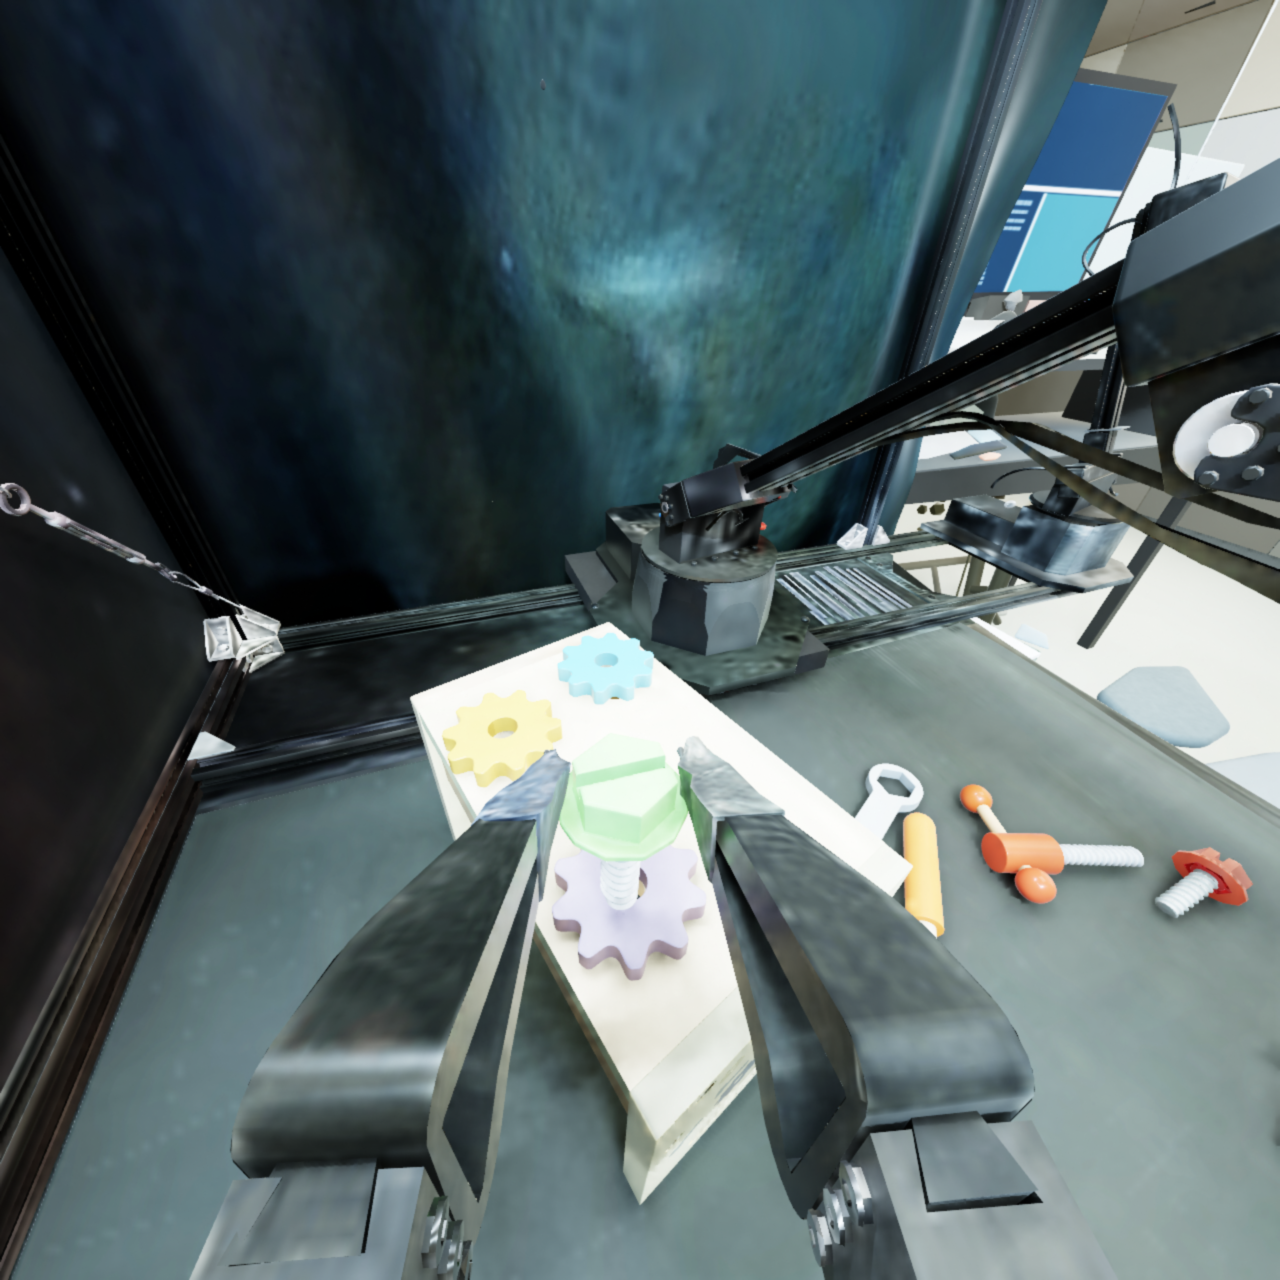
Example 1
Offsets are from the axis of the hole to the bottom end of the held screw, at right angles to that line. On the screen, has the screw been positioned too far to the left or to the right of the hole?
It has been positioned too far to the left.

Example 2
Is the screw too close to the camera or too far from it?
Too close
